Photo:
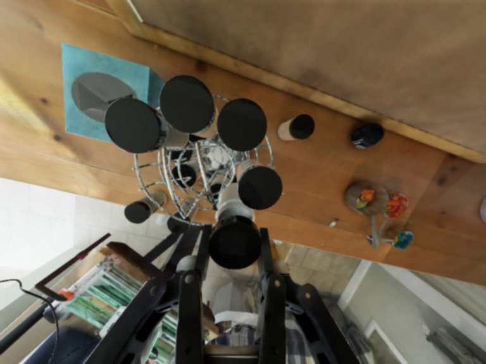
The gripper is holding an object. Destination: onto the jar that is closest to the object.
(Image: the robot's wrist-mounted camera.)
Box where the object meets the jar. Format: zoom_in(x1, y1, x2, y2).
zoom_in(180, 180, 280, 280)
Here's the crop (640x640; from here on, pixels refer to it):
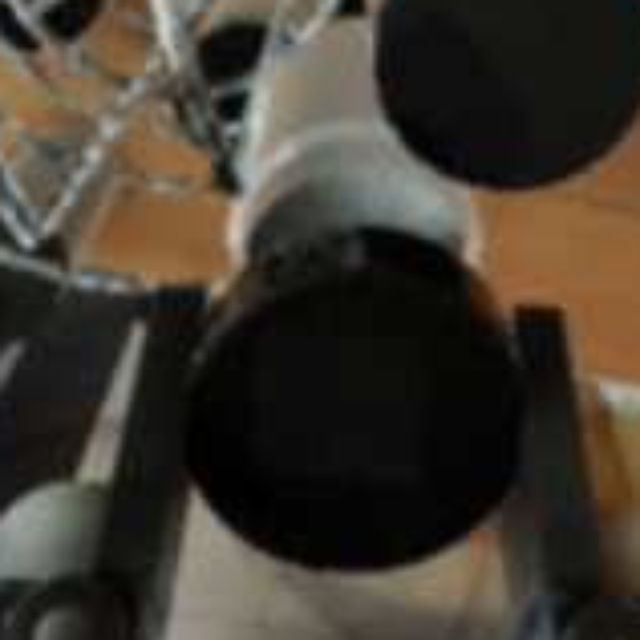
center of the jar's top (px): (356, 281)
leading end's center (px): (356, 371)
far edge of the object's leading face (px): (360, 508)
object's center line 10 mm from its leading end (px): (356, 417)
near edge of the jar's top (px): (353, 163)
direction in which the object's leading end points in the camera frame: [-0.05, -0.22, 0.97]
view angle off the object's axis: 34 degrees
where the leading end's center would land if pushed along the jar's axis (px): (355, 291)

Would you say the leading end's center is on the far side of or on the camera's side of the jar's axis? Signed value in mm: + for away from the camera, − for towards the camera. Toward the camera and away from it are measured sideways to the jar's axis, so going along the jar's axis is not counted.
1.8

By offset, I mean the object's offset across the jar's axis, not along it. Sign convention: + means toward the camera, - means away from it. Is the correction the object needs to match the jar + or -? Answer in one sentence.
The correction is +.

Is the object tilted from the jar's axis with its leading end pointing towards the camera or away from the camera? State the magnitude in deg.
1 degree away
